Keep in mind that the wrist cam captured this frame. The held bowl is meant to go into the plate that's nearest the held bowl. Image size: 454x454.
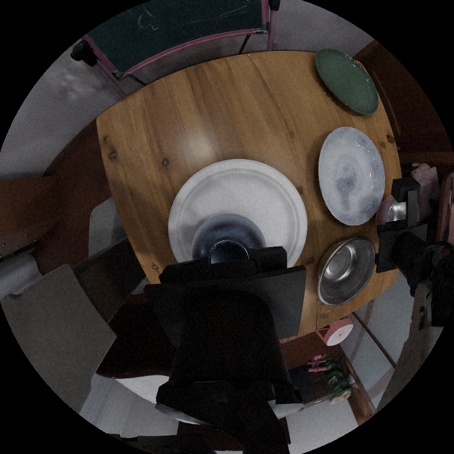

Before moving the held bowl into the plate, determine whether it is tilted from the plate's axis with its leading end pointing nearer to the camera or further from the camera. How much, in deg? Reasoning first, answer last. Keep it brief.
Leading end at (229, 250)
50 mm back along its center line: (228, 258)
If it were straight, that would be at (229, 266)
The difference has a component of 7.2 px nearer to the camera
At about 0.72 px/mm, that's 7.2 / 0.72 = 10.0 mm
Its tail end leans asin(10.0 / 50) = 12° that way, so its leading end points further from the camera
So: 12° further
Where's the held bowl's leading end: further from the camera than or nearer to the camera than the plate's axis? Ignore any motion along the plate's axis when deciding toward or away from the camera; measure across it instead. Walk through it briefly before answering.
Leading end at (229, 250), plate at (240, 234)
Gap along the axis ≈ 16.8 mm
Pushed straight in, it lands at (229, 246)
Its miss has a component of 11.1 px further from the camera
Scale that way ≈ 0.59 px/mm
Offset = 11.1 / 0.59 = 18.8 mm
So: Further
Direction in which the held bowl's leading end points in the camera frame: [0.03, -0.05, 1.00]
